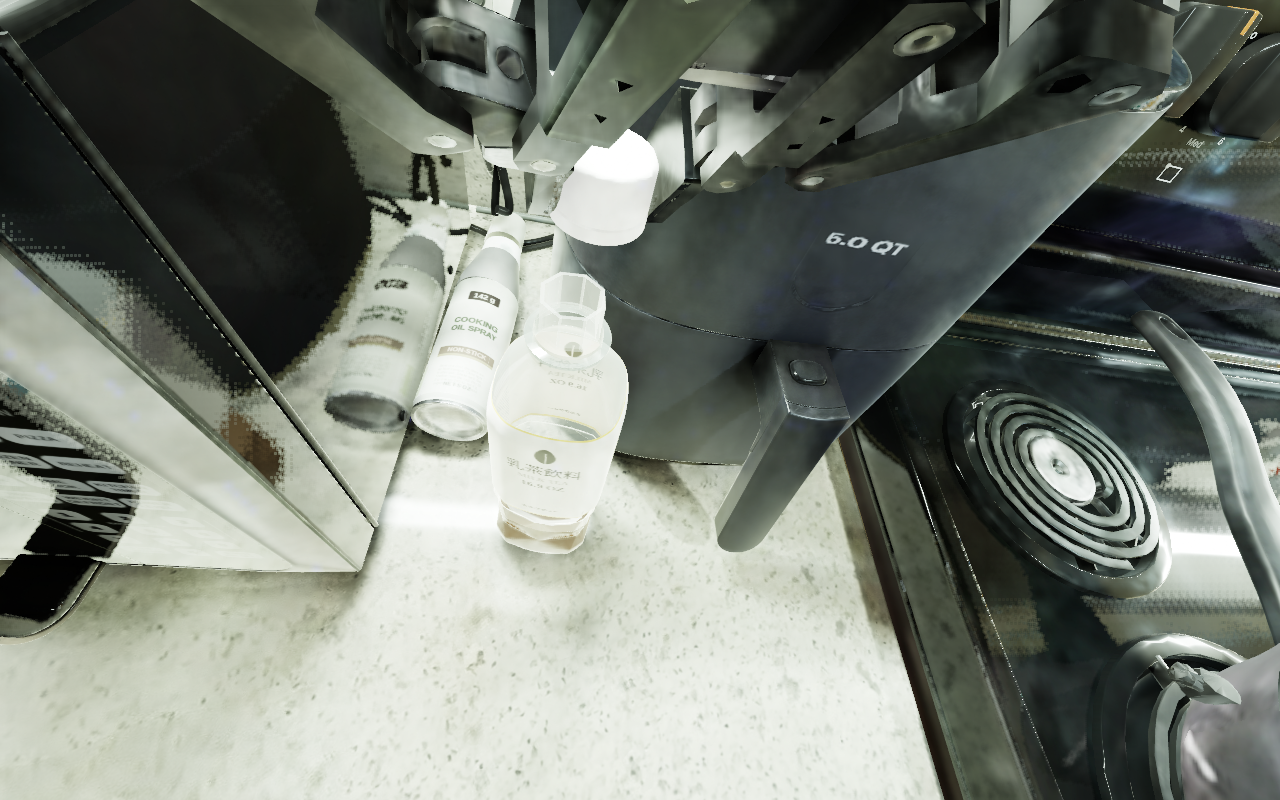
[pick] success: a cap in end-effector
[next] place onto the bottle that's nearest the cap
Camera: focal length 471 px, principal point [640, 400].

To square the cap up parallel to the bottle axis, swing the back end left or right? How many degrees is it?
1 degree left

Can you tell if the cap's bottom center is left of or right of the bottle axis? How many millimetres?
4.0 mm right

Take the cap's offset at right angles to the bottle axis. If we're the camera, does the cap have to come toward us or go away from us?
toward us

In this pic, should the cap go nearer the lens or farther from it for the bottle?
Nearer
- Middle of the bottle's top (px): [573, 295]
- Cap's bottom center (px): [597, 213]
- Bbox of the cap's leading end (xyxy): [547, 183, 644, 246]
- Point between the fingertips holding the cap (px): [595, 183]
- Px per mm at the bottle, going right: 2.9
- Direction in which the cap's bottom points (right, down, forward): [-0.23, 0.54, 0.81]
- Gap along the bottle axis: 30.8 mm
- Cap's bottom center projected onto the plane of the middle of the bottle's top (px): [585, 289]
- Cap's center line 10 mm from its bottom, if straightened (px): [601, 182]
